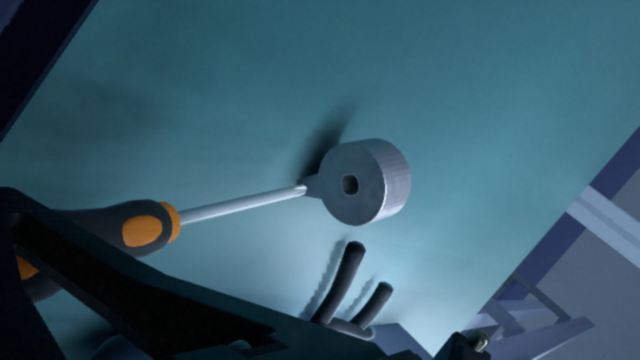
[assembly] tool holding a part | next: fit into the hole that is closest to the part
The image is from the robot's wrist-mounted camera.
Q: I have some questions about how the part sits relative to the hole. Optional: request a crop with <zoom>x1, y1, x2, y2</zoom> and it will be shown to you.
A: <zoom>250, 110, 380, 240</zoom>
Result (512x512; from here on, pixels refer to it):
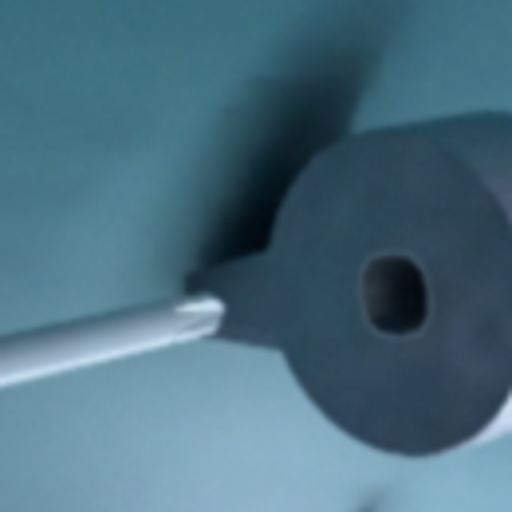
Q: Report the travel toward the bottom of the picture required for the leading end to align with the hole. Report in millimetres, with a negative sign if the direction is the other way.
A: 3
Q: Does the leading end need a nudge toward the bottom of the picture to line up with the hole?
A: Yes
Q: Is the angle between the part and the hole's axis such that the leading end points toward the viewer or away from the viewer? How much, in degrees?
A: Away, 11°
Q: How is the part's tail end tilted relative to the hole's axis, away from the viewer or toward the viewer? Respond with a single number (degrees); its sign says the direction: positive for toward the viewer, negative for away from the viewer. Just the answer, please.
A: 11
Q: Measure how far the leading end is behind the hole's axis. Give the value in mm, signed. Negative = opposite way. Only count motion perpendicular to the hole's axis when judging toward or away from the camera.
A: 6
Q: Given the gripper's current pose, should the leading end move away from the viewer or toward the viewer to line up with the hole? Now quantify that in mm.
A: Toward, 6 mm
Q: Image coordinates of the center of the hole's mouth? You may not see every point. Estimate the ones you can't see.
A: [394, 295]
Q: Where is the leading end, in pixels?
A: [218, 309]
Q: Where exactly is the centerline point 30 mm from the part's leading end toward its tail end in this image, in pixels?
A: [49, 349]
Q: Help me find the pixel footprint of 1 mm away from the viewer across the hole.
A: 8.0
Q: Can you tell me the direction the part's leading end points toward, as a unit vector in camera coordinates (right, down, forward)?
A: [0.47, -0.10, 0.88]
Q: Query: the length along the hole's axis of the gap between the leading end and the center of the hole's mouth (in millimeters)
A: 19 mm
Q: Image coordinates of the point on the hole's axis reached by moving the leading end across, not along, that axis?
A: [274, 326]
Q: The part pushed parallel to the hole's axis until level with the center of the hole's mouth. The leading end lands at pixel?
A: [339, 279]
